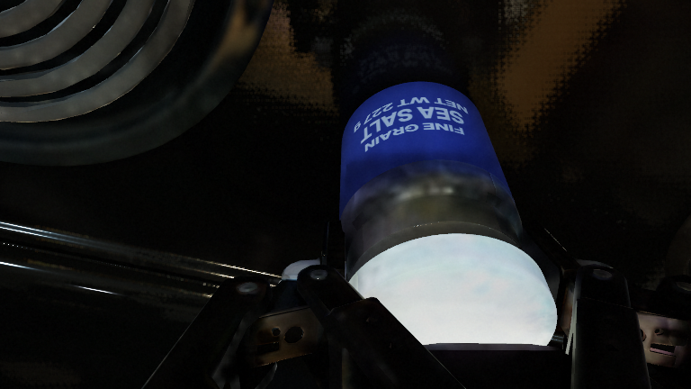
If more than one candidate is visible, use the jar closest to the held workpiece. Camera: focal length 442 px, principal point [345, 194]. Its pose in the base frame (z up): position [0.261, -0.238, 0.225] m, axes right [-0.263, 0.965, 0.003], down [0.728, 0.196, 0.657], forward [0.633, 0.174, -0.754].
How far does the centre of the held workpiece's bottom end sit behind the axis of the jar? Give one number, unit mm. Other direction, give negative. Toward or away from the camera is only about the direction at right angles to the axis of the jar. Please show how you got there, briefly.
Leading end at [440, 307], jar at [436, 285]
Gap along the axis ≈ 5.1 mm
Pushed straight on, it lands at [438, 294]
Its miss has a component of 8.6 px away from the viewer
Scale that way ≈ 1.83 px/mm
Offset = 8.6 / 1.83 = 4.7 mm
=> 4.7

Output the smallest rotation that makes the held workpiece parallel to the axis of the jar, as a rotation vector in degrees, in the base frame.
[-1, 3, 0]

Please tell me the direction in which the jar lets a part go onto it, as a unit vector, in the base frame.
[0.00, 0.00, -1.00]

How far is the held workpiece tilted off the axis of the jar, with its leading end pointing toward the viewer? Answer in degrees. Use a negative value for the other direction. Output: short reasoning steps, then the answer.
If it were straight, the held workpiece would be seen about 56° from end-on
It's seen about 53° from end-on
Its back end leans 56 - 53 = 3° toward the viewer, so its leading end points away from the viewer
=> -3

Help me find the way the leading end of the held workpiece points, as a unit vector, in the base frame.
[0.05, 0.01, -1.00]
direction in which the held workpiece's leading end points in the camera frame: [0.00, -0.61, 0.79]
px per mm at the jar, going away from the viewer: 1.9
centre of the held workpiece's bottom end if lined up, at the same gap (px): [439, 298]
